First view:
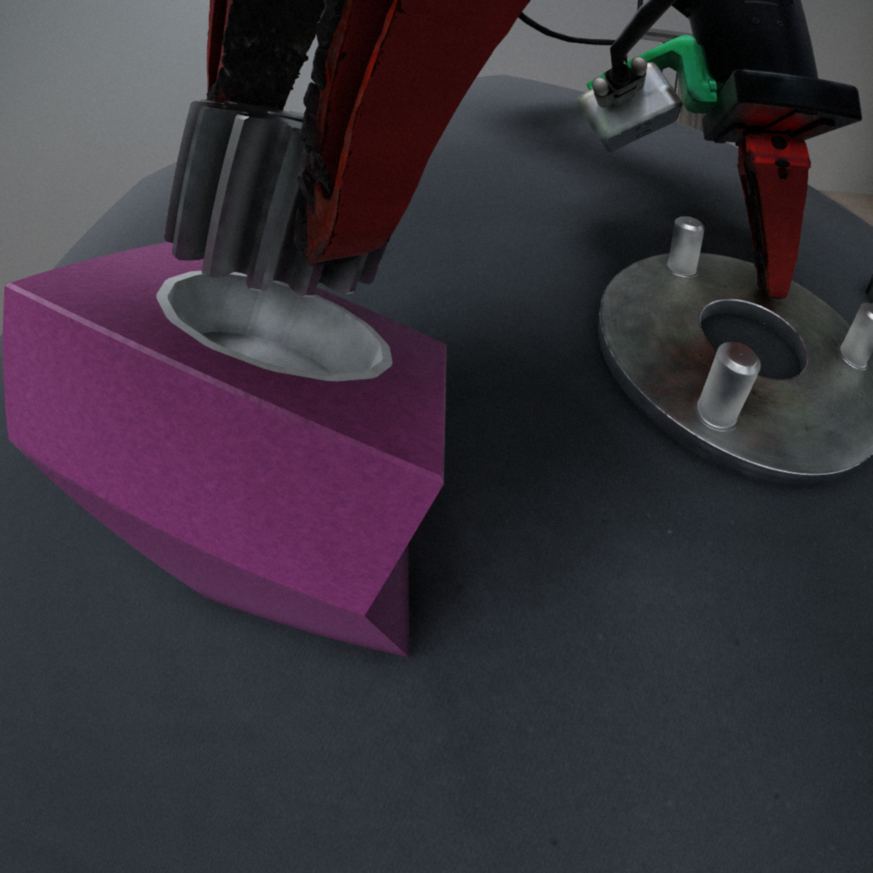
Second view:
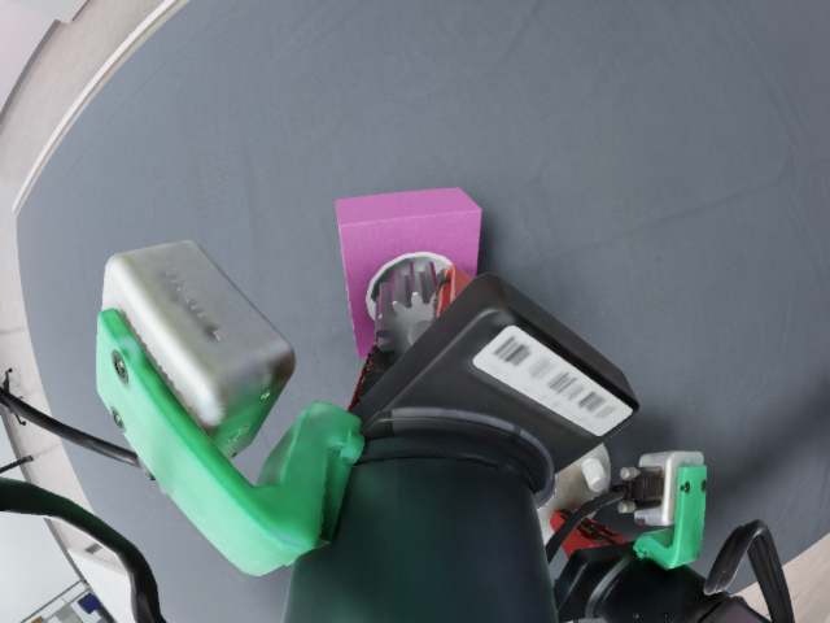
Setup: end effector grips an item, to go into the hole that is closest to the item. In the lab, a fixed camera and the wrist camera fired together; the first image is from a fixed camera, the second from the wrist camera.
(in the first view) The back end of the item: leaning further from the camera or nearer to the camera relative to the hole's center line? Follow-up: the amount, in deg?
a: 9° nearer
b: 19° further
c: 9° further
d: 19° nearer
a
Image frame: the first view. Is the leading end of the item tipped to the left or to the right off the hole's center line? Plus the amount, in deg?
5° right
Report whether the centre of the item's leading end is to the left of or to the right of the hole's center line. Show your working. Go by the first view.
Leading end at [272, 247], hole at [278, 315]
Gap along the axis ≈ 12.5 mm
Pushed straight in, it lands at [252, 304]
Its miss has a component of 27.9 px to the left
Scale that way ≈ 4.83 px/mm
Offset = 27.9 / 4.83 = 5.8 mm
So: left
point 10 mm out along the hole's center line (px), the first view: [295, 269]
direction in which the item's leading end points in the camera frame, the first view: [-0.38, 0.72, 0.58]
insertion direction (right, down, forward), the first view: [-0.43, 0.79, 0.43]
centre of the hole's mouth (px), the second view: [415, 295]
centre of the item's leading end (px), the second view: [421, 300]
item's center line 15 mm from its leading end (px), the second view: [424, 320]
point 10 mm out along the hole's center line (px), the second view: [420, 307]
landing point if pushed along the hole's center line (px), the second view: [415, 286]
